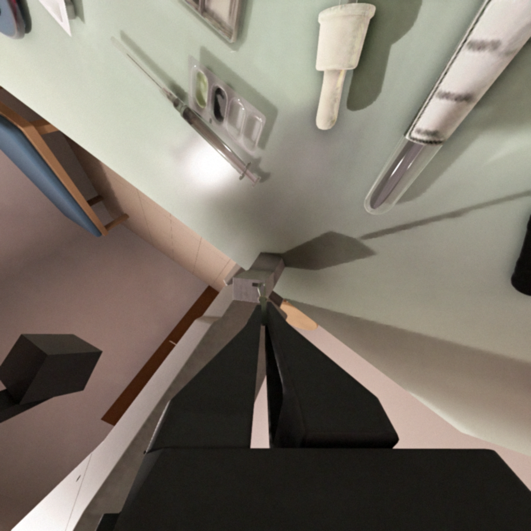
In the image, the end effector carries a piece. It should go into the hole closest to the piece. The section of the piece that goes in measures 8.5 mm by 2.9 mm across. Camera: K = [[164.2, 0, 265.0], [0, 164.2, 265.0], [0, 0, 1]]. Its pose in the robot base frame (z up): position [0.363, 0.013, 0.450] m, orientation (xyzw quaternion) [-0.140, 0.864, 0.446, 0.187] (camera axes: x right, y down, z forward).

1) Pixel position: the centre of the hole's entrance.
(256, 284)
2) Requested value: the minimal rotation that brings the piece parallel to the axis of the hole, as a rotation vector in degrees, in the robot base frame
[-4, 10, 10]
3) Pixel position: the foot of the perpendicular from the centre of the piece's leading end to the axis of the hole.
(256, 285)
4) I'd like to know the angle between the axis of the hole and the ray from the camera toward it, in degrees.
21
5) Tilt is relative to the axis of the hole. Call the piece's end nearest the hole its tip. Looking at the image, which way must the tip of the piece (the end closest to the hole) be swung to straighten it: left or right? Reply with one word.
right
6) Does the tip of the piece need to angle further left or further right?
Further right
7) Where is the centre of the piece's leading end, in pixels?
(261, 283)
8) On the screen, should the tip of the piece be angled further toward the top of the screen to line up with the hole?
No
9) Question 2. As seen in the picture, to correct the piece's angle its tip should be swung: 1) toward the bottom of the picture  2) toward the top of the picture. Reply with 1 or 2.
1
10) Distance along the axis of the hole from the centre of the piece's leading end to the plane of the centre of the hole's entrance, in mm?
Hard to tell from this far: about 0 to 17 mm. A closer look would help.
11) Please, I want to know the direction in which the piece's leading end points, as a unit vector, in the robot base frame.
[0.30, 0.71, -0.63]
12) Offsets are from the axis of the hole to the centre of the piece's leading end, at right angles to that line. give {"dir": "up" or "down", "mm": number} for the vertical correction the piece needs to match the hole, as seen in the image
{"dir": "down", "mm": 2}
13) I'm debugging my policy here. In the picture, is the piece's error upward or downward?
Upward
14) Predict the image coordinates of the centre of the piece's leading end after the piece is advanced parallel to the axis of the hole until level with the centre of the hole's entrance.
(262, 283)
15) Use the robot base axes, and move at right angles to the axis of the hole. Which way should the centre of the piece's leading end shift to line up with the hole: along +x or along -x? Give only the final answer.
+x
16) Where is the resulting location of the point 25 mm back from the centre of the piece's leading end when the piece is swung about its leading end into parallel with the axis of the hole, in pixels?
(255, 290)
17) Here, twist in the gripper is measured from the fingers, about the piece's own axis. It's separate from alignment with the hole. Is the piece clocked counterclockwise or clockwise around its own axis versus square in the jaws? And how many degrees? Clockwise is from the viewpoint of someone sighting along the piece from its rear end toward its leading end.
Unclear from this view: probably between 5° clockwise and 26° counterclockwise. A closer look or another angle would help.
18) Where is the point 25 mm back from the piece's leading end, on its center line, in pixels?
(262, 291)
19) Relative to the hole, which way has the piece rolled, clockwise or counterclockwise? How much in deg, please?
Hard to tell from this view: somewhere between 1° counterclockwise and 32° counterclockwise. A closer look or another angle would help.
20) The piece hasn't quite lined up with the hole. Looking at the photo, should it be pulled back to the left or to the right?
It should be pulled back to the left.
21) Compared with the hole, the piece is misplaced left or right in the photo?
Right
